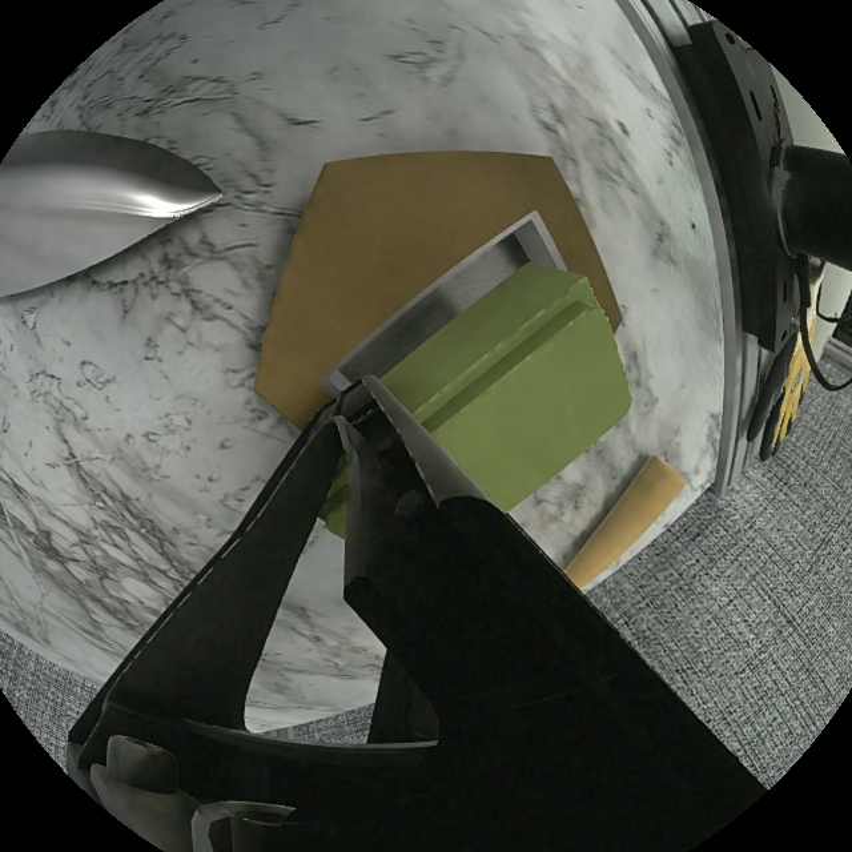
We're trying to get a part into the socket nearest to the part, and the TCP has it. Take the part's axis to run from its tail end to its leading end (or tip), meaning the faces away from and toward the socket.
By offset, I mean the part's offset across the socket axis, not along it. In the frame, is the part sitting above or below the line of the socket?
Below

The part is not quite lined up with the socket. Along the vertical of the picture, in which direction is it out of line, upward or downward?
Downward

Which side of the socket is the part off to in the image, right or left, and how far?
Left, 8.6 mm
